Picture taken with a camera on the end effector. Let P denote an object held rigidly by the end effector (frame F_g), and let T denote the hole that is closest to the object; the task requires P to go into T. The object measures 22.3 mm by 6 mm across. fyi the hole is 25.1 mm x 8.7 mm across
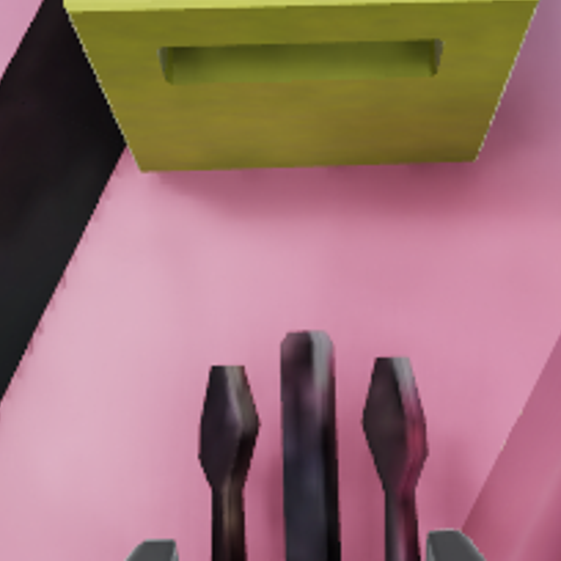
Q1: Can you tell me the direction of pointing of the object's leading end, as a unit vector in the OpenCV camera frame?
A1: [-0.04, -0.98, 0.22]

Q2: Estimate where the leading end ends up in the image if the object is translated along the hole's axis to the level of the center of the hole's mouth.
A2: [299, 93]

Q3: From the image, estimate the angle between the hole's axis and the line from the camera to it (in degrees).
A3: 67°

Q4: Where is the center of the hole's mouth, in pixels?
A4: [301, 62]

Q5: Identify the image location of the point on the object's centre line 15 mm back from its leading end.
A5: [311, 506]

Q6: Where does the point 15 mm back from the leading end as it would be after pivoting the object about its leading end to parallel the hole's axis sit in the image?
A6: [311, 507]

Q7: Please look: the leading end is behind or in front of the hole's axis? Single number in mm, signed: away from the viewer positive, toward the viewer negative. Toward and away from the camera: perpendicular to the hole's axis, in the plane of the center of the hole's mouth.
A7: 8

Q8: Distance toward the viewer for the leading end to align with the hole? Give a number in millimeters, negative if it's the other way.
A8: 8

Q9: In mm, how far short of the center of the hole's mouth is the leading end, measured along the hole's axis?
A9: 23 mm

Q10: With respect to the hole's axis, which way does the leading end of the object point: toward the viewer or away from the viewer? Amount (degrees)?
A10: Toward, 7°

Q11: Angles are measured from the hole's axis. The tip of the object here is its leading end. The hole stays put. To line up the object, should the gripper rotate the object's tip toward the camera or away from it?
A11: Rotate the tip 7° away from the camera.

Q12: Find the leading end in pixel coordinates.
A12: [306, 331]

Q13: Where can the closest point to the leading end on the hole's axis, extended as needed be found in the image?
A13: [309, 314]

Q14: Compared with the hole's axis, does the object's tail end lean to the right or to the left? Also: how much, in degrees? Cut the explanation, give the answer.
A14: 0°

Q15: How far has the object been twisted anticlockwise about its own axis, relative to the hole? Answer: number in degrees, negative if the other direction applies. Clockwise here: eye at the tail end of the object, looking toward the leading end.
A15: 27
